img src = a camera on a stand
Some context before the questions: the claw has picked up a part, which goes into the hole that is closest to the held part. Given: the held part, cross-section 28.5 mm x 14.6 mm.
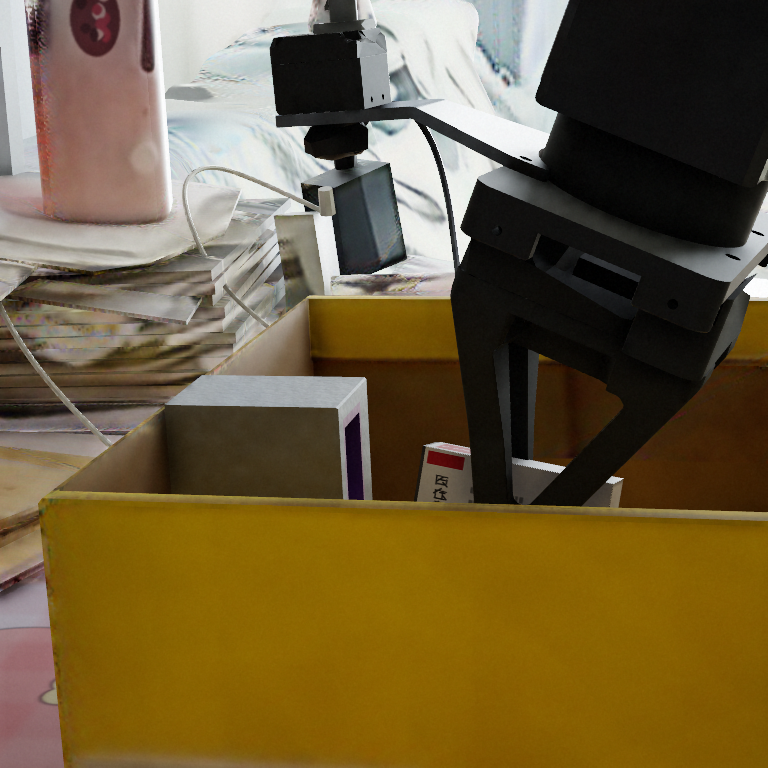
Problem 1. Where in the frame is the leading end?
[421, 493]
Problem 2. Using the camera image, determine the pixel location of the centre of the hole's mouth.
[354, 471]
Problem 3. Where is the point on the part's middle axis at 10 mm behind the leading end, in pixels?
[455, 500]
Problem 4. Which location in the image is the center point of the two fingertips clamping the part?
[508, 543]
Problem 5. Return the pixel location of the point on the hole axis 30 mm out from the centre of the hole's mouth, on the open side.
[458, 474]
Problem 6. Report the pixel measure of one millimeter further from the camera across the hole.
0.9
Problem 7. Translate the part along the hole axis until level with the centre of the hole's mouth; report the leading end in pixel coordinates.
[349, 491]
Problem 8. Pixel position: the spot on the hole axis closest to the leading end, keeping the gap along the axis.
[426, 473]
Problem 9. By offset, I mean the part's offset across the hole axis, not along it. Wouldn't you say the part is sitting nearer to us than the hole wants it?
Yes
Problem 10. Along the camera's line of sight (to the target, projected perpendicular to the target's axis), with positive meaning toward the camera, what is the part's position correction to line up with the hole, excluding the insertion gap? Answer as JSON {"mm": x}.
{"mm": -5.4}
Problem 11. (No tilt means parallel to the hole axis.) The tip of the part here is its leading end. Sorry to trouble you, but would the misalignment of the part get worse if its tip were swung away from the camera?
Yes
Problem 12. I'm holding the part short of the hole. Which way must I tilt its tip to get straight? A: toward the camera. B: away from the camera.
A
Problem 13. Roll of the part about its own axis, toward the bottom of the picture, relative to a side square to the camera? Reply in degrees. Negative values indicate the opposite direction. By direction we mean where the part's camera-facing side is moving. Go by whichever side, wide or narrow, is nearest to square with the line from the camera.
9
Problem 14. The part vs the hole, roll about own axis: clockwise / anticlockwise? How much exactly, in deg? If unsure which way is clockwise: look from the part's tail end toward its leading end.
12° clockwise
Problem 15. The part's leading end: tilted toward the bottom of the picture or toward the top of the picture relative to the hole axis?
Up
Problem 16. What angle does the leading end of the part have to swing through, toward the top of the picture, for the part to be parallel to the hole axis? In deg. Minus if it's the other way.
-10
